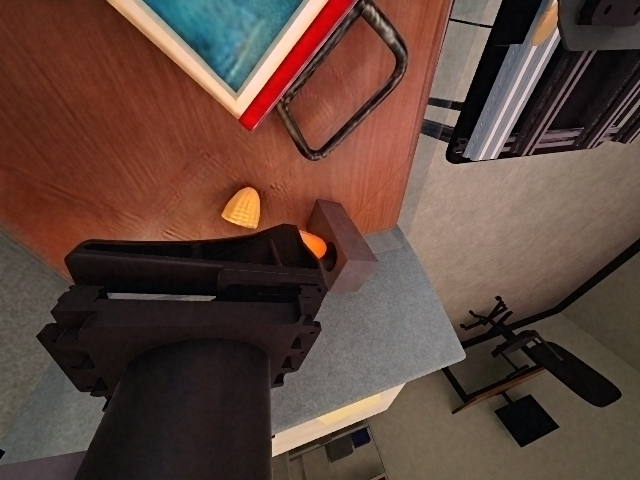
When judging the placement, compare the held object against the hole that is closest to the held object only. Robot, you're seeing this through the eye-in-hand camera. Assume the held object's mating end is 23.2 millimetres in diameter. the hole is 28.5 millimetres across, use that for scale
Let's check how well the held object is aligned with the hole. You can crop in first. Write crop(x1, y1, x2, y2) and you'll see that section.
crop(270, 200, 370, 300)
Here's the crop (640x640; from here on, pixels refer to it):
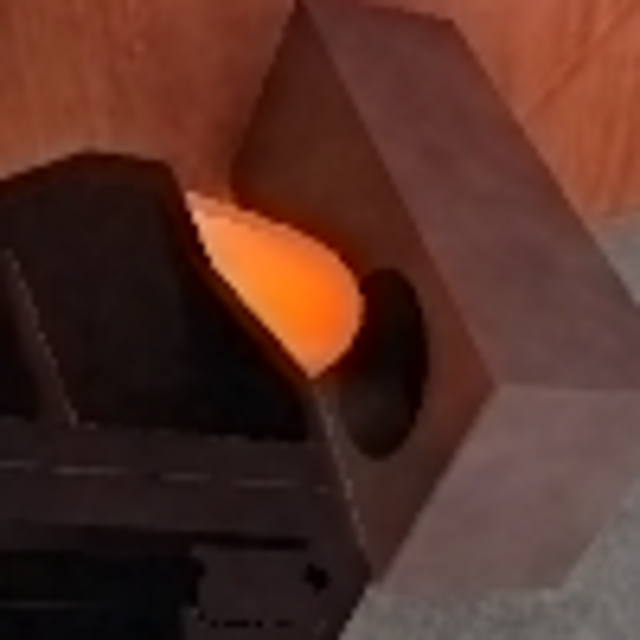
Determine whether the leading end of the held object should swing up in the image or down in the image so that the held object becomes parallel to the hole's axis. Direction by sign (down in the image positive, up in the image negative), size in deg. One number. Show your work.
Leading end at (354, 309)
10 mm back along its center line: (295, 307)
If it were straight, that would be at (294, 304)
The difference has a component of 3.3 px down in the image
At about 6.83 px/mm, that's 3.3 / 6.83 = 0.5 mm
Its rear end leans asin(0.5 / 10) = 3° that way, so its leading end points up in the image
Answer: 3
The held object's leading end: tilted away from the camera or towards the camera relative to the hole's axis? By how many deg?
Away, 2°
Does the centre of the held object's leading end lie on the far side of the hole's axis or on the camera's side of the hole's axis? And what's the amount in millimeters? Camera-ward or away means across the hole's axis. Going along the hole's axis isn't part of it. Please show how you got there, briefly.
Leading end at (354, 309), hole at (378, 362)
Gap along the axis ≈ 2.7 mm
Pushed straight in, it lands at (370, 310)
Its miss has a component of 11.6 px away from the camera
Scale that way ≈ 3.12 px/mm
Offset = 11.6 / 3.12 = 3.7 mm
Answer: Far side, 3.7 mm
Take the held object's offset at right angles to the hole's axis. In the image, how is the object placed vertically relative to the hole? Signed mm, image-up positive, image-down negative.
+7.6 mm
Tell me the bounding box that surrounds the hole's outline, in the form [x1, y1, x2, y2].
[335, 266, 427, 459]
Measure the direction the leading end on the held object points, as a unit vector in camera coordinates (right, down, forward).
[0.89, 0.04, 0.46]
